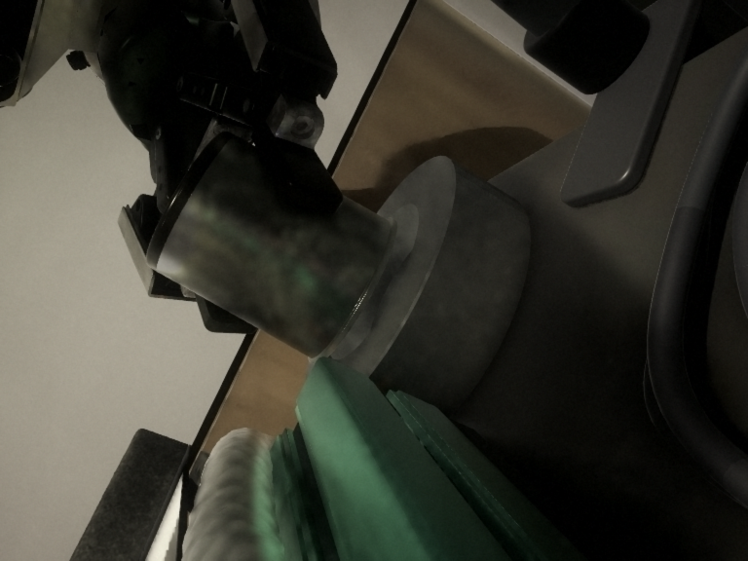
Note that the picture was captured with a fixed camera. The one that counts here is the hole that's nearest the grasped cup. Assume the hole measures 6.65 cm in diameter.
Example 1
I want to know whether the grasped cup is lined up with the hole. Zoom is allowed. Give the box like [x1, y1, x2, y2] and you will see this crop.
[120, 120, 540, 540]
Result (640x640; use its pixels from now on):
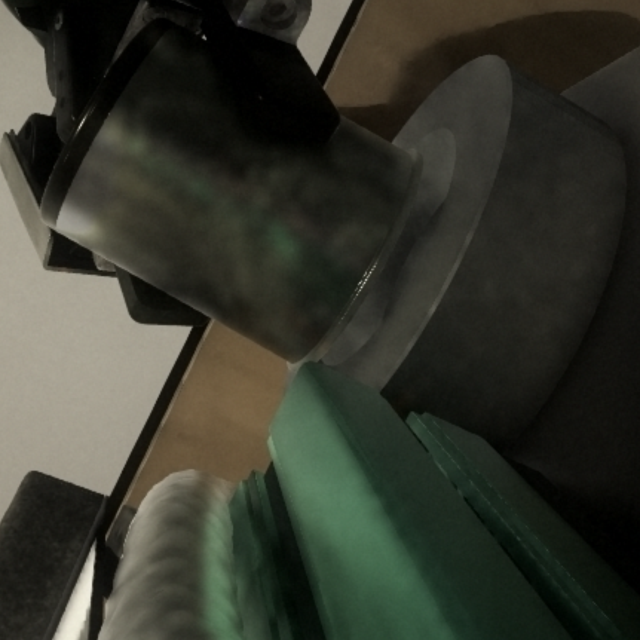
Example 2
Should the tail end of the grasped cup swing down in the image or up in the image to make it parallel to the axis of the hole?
Down
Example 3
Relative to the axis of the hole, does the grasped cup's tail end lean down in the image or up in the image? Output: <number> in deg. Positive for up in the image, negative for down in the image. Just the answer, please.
3
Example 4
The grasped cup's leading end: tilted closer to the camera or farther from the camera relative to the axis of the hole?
Closer
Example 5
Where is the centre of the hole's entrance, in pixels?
[382, 244]
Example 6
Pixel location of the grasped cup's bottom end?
[357, 261]
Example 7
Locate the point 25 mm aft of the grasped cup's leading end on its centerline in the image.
[270, 212]
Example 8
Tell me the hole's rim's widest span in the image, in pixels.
265
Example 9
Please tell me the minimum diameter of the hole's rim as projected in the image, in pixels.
71
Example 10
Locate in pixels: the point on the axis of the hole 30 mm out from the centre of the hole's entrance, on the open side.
[277, 189]
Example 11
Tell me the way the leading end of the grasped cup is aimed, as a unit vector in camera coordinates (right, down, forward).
[0.85, 0.49, 0.21]
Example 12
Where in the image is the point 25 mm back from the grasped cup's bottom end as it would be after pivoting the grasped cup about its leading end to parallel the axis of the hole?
[269, 216]
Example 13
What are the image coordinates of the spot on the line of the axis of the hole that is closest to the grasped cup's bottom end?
[370, 238]
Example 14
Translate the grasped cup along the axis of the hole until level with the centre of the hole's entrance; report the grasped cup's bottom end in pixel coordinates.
[369, 267]
